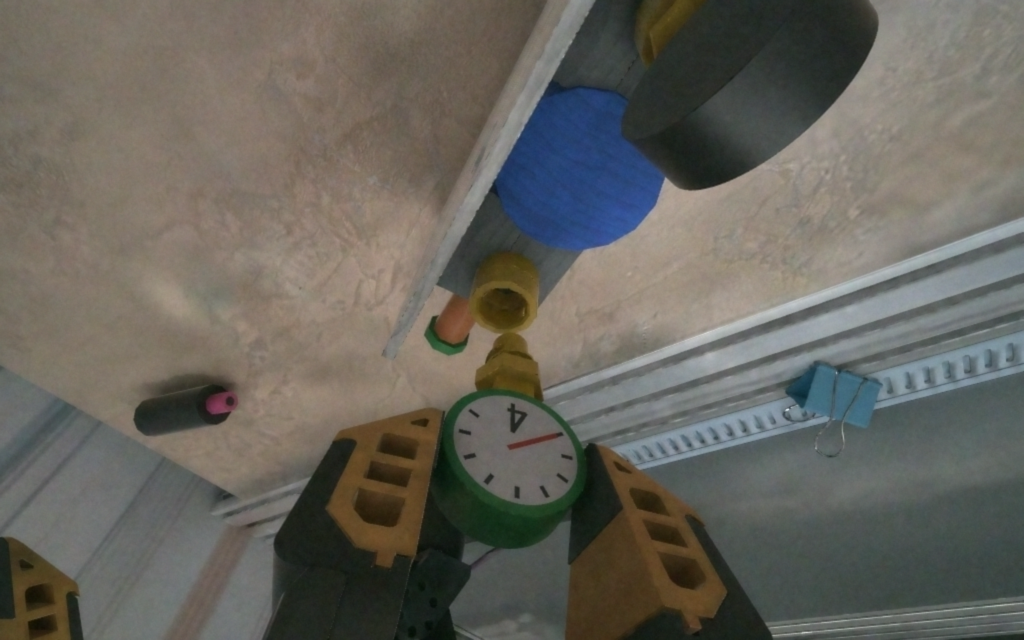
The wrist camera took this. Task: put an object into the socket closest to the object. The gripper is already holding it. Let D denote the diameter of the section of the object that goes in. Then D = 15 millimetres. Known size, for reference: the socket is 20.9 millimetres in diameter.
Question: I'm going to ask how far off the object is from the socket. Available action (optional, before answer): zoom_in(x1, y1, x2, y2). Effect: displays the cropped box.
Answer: zoom_in(400, 240, 650, 490)
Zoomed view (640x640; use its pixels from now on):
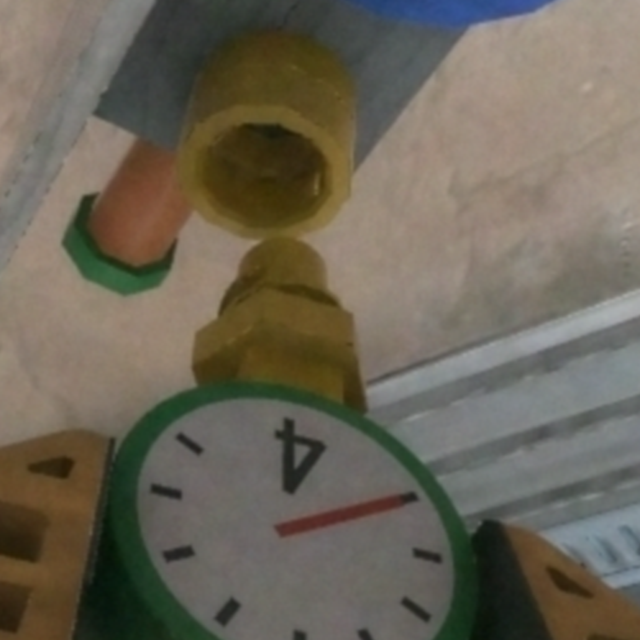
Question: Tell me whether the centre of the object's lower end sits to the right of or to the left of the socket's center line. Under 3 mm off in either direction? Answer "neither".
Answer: Right
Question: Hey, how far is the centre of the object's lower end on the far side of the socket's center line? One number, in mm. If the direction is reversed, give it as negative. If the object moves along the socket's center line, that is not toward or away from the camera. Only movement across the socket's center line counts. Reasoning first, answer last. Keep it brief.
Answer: Leading end at (282, 267), socket at (263, 177)
Gap along the axis ≈ 10.2 mm
Pushed straight in, it lands at (288, 226)
Its miss has a component of 45.4 px to the far side
Scale that way ≈ 4.44 px/mm
Offset = 45.4 / 4.44 = 10.2 mm
Final answer: 10.2
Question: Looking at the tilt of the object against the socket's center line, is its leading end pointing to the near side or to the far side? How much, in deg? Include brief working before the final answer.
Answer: If it were straight, the object would be seen about 44° from end-on
It's seen about 38° from end-on
Its tail end leans 44 - 38 = 6° to the near side, so its leading end points to the far side
Final answer: 6° to the far side
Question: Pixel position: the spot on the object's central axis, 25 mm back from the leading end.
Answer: (280, 371)
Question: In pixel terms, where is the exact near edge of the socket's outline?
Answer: (270, 125)
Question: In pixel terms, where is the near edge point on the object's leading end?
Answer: (287, 233)
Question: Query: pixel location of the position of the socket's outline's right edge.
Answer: (329, 186)
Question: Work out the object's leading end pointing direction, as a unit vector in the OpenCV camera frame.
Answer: [0.01, -0.58, 0.82]
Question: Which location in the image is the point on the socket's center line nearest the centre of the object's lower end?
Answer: (257, 217)
